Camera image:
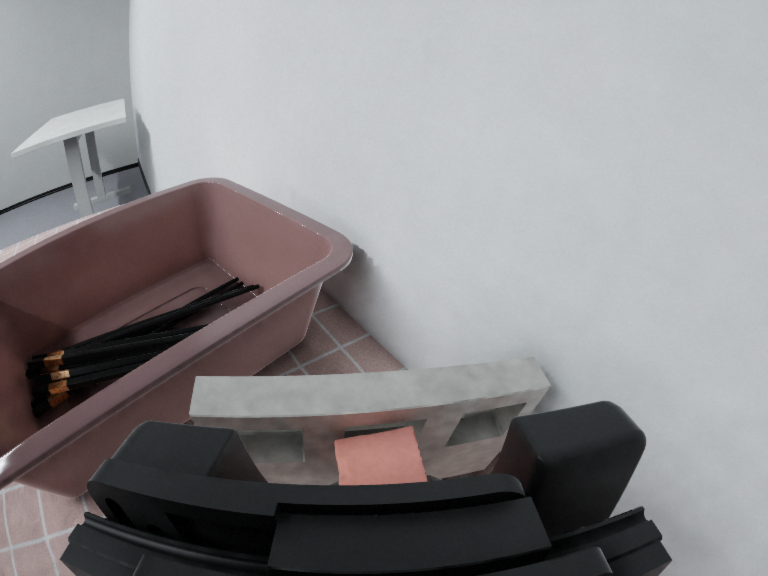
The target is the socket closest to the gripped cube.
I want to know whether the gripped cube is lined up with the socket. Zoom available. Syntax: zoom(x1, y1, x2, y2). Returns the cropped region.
zoom(260, 360, 460, 560)
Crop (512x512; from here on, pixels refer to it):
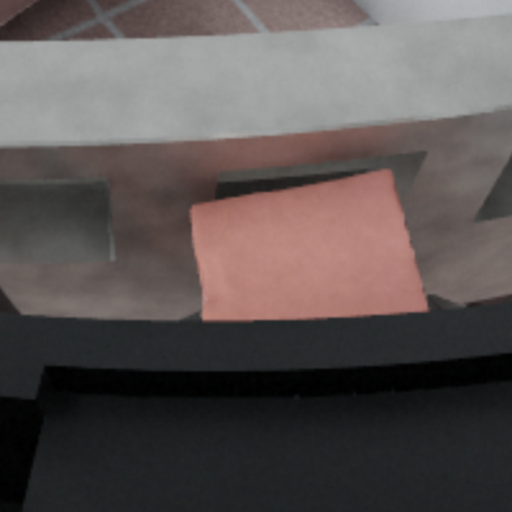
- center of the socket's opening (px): x=312, y=208
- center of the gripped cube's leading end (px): x=299, y=227
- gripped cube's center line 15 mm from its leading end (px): x=313, y=301
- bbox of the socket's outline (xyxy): [208, 150, 428, 255]
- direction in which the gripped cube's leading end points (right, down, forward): [-0.17, -0.58, 0.80]
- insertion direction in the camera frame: [-0.19, -0.61, 0.77]
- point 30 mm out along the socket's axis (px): x=347, y=361
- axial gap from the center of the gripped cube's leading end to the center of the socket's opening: 3.3 mm
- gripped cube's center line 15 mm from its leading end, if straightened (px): x=315, y=302
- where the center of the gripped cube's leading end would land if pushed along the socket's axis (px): x=295, y=211

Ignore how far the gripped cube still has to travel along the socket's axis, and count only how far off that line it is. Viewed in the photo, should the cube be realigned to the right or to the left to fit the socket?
Right

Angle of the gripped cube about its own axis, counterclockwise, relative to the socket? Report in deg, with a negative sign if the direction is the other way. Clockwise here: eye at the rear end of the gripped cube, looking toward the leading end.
12.6

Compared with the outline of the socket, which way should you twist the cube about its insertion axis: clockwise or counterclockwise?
Twist it clockwise.

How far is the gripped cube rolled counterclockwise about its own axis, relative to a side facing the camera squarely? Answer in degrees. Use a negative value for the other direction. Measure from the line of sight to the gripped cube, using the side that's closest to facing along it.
0.9

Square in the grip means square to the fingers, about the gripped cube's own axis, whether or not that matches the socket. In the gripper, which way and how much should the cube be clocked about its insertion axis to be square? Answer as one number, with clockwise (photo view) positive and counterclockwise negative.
2.7°

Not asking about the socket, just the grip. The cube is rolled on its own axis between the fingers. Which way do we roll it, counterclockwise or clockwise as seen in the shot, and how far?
Clockwise, 2.7°

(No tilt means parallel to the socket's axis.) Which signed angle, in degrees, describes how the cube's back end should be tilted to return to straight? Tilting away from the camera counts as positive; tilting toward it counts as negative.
+2.6°

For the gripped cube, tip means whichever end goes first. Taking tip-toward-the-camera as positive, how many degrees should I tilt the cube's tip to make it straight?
2.6 degrees
